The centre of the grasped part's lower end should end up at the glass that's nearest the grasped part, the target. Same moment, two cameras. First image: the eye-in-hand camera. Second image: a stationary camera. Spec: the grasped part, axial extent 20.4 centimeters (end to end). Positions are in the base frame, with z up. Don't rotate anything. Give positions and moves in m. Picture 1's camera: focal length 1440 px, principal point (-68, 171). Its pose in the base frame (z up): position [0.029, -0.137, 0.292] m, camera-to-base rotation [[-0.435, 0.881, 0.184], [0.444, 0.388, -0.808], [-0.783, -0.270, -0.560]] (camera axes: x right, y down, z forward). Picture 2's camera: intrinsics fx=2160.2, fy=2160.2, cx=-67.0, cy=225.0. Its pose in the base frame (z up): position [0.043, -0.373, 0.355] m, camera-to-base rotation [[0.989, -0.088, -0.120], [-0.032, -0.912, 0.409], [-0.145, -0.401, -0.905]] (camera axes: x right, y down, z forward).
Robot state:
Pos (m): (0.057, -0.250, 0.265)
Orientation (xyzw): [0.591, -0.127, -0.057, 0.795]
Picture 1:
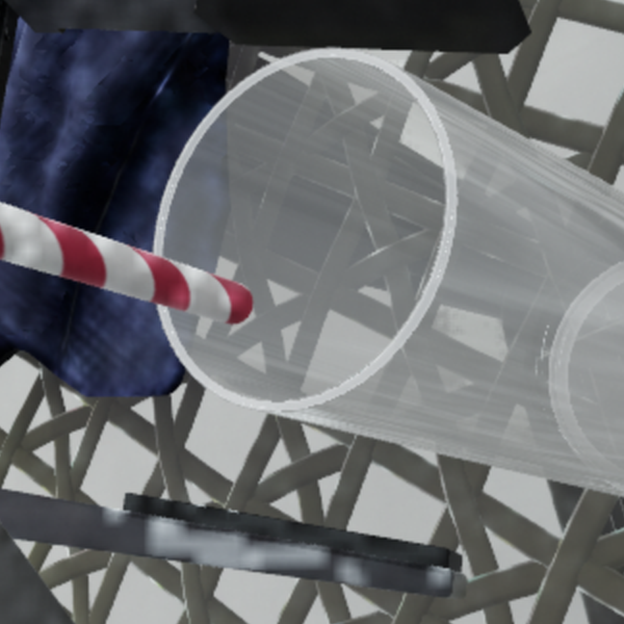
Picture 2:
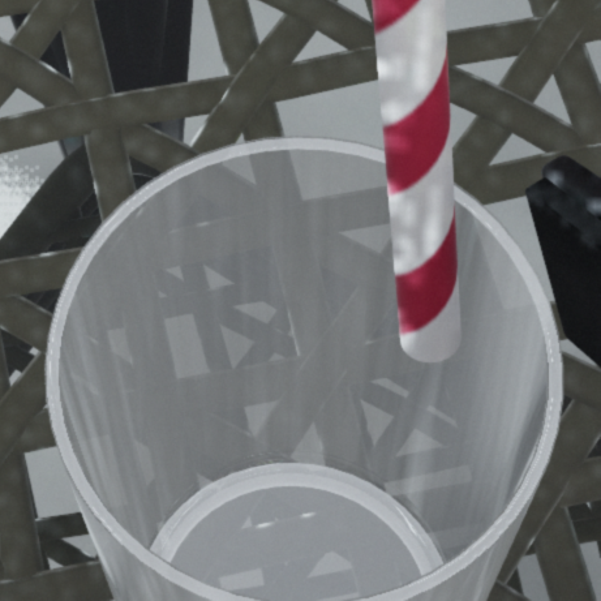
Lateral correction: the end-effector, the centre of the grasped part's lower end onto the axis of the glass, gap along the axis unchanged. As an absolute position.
(0.043, -0.251, 0.265)
